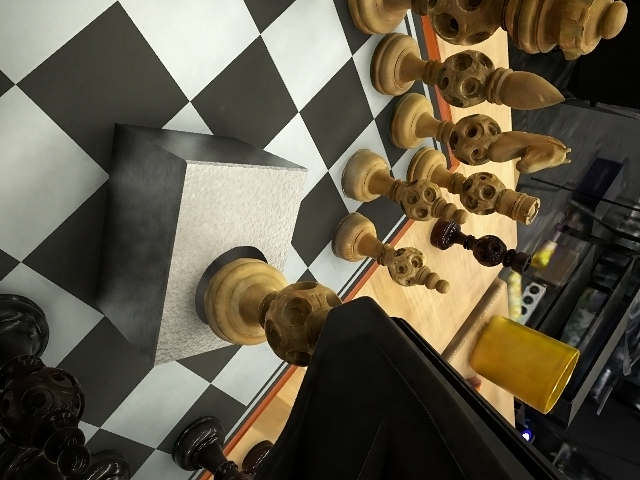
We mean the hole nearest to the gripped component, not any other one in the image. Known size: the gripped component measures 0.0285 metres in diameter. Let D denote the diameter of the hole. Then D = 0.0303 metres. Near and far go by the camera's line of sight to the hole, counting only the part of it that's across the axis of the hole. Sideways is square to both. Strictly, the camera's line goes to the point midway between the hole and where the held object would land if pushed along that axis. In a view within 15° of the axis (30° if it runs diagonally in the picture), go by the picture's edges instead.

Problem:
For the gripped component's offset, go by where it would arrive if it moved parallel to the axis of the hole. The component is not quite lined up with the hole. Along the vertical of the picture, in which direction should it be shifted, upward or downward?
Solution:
Upward

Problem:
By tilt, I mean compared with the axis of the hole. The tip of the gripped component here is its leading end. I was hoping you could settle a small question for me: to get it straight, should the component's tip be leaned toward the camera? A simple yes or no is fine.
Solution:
Yes

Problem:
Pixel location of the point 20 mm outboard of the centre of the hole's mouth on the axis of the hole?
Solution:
(270, 314)

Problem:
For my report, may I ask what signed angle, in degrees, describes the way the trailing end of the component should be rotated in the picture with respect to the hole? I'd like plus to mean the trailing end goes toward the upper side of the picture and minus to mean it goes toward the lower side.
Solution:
-7.8°

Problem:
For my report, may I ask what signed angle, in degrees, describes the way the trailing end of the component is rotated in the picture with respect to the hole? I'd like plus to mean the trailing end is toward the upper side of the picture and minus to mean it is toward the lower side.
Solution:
+7.8°

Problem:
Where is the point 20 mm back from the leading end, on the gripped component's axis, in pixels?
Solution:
(270, 308)

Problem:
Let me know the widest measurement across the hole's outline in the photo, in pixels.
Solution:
91

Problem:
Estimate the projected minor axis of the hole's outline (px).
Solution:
61

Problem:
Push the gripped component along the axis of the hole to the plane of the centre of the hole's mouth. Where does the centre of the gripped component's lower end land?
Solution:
(232, 291)

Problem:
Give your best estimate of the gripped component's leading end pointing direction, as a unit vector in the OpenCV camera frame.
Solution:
[-0.52, -0.01, 0.85]

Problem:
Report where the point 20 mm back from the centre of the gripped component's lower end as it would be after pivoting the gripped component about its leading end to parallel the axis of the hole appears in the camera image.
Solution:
(283, 330)

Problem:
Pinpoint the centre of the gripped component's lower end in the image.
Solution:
(244, 300)

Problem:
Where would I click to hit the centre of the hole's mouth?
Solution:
(233, 286)
